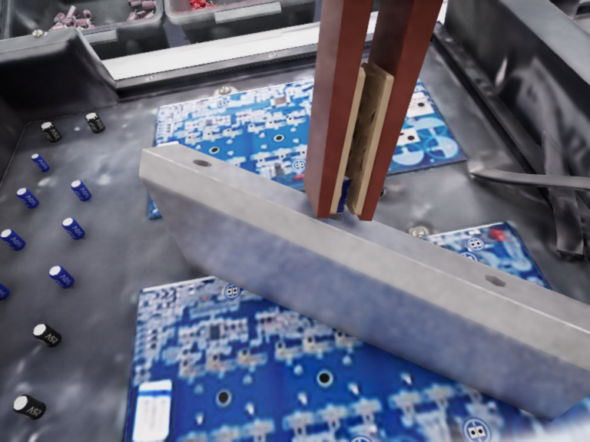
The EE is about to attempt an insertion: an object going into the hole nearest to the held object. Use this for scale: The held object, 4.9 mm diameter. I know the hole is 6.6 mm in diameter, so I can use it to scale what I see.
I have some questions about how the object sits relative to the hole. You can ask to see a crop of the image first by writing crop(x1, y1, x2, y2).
crop(280, 170, 380, 270)
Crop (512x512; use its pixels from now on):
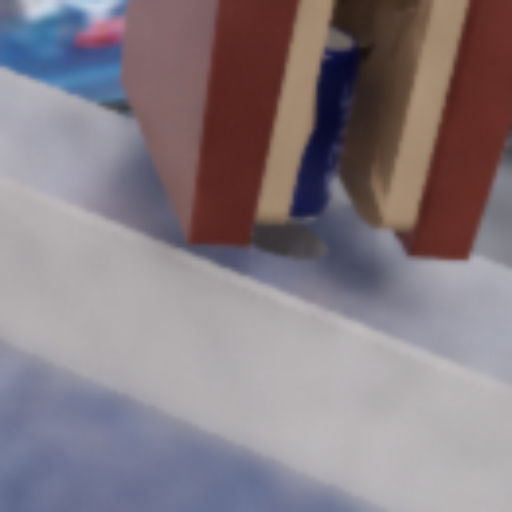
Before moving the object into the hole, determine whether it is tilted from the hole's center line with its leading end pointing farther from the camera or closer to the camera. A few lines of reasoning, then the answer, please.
Leading end at [286, 206]
10 mm back along its center line: [319, 52]
If it were straight, that would be at [336, 50]
The difference has a component of 4.6 px closer to the camera
At about 4.39 px/mm, that's 4.6 / 4.39 = 1.0 mm
Its tail end leans asin(1.0 / 10) = 6° that way, so its leading end points farther from the camera
=> Farther
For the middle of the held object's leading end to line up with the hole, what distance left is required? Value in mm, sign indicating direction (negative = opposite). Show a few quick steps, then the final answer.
Leading end at [286, 206], hole at [274, 234]
Gap along the axis ≈ 1.9 mm
Pushed straight in, it lands at [277, 234]
Its miss has a component of 3.2 px right
Scale that way ≈ 16.6 px/mm
Offset = 3.2 / 16.6 = 0.2 mm
=> 0.2
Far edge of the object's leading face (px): [291, 189]
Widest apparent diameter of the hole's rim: 109 px
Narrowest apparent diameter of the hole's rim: 37 px
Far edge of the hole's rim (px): [280, 217]
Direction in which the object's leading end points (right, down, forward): [-0.15, 0.88, 0.46]
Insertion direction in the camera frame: [-0.26, 0.89, 0.37]
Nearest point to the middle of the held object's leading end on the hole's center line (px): [283, 206]
